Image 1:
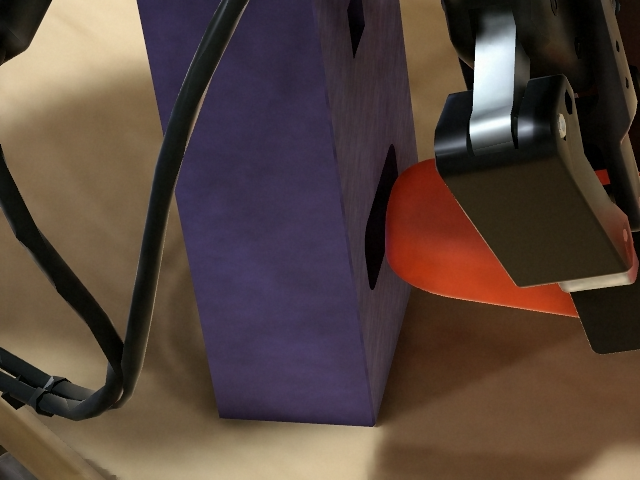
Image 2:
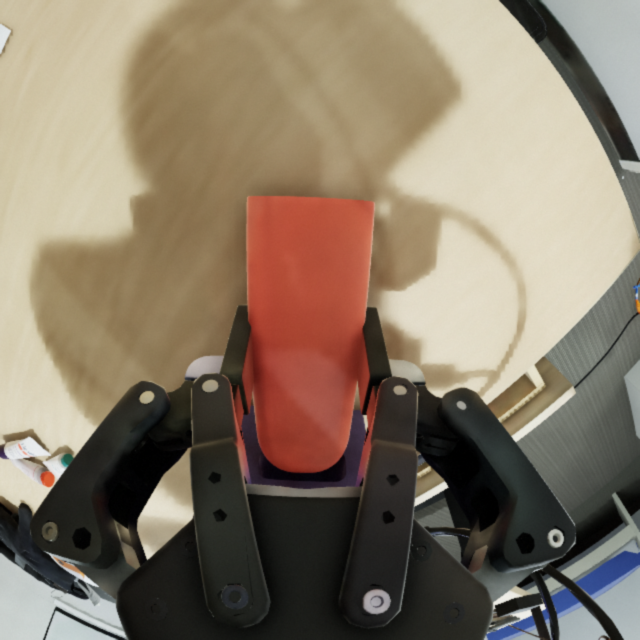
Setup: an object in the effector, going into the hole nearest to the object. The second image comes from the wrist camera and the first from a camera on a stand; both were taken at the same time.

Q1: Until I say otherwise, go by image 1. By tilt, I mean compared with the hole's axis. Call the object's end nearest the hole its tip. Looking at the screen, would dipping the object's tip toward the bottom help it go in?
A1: Yes
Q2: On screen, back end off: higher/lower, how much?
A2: Lower, 5.2°
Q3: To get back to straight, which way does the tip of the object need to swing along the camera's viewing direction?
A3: Away from the camera
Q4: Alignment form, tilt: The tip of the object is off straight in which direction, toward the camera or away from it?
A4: The tip is off straight by 4.9° toward the camera.
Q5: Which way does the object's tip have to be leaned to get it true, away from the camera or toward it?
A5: Away
